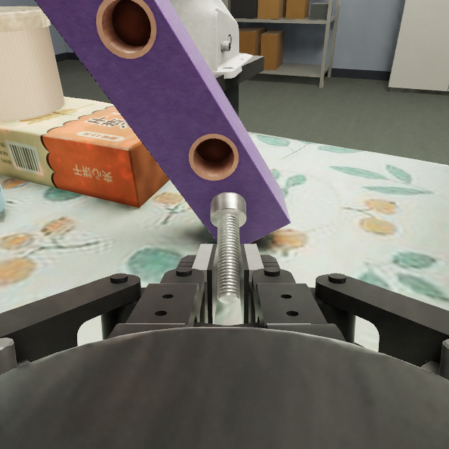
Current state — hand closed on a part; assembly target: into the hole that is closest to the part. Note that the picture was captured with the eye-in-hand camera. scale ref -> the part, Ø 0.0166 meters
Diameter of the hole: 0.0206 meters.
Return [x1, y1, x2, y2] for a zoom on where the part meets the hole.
[100, 90, 370, 360]
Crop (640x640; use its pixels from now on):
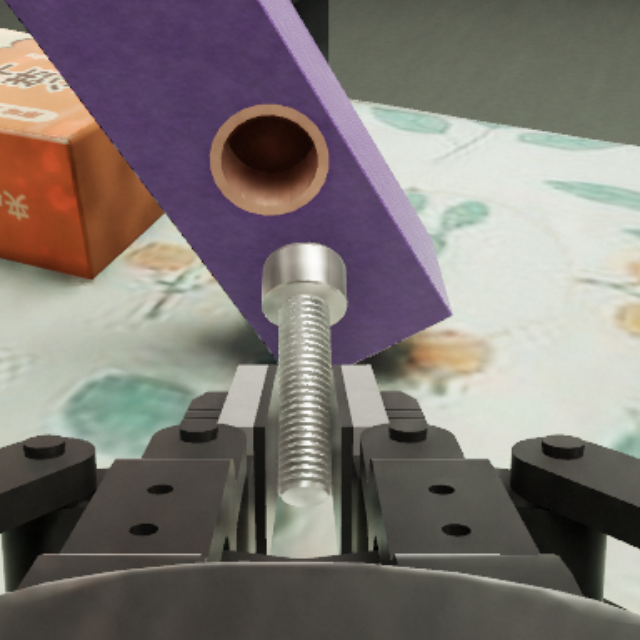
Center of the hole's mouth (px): (269, 161)
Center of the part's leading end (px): (304, 267)
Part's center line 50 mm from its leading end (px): (305, 494)
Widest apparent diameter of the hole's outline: 97 px
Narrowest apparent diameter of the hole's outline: 90 px
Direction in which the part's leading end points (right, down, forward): [0.00, -0.80, 0.60]
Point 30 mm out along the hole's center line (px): (266, 224)
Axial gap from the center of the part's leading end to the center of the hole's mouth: 22 mm
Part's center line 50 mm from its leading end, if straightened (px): (308, 423)
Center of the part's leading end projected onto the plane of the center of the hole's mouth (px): (302, 218)
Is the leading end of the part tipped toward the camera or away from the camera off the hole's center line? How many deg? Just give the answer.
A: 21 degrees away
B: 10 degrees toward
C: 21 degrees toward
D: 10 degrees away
C
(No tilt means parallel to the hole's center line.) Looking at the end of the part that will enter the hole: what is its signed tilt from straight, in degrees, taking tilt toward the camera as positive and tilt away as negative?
21°
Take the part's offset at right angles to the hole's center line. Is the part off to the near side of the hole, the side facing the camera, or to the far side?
far
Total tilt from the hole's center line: 21 degrees
